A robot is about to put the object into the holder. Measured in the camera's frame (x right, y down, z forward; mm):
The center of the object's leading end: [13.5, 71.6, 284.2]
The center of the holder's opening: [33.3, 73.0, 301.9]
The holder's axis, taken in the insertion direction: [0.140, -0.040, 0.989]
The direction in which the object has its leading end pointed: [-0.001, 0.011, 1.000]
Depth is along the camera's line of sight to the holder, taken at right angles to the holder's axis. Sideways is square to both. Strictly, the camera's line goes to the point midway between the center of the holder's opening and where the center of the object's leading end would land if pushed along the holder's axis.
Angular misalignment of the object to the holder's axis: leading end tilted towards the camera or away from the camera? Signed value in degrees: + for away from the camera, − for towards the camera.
5
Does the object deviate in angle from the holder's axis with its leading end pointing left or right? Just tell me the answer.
Left
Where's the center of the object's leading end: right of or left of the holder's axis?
Left
